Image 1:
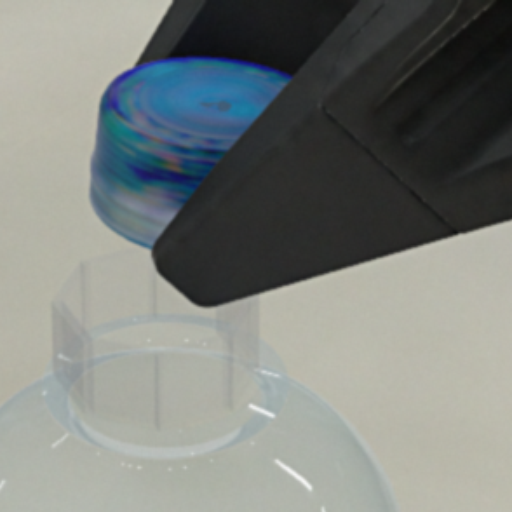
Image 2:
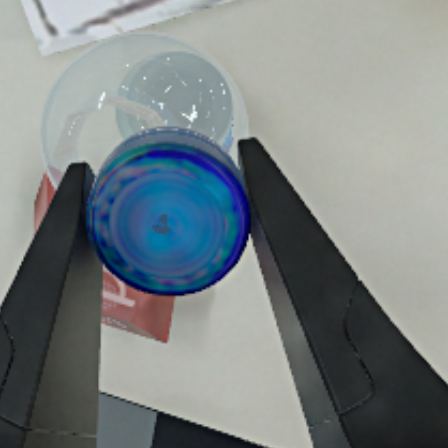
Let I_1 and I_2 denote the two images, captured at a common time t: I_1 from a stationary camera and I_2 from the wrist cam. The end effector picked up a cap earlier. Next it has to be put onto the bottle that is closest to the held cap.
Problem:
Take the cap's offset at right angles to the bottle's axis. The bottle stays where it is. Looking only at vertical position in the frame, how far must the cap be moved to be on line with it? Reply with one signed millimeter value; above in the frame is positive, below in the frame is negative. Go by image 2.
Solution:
+7.4 mm
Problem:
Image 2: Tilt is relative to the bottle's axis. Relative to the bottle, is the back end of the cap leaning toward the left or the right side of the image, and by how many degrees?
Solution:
Toward the right side, 5 degrees
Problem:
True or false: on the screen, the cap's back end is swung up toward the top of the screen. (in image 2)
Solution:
False
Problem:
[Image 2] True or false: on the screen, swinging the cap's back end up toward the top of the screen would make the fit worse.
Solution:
False
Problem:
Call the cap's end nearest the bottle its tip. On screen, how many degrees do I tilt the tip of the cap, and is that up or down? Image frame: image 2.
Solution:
6°, down
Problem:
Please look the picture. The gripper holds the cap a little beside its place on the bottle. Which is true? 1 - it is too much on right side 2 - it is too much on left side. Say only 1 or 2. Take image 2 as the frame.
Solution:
1
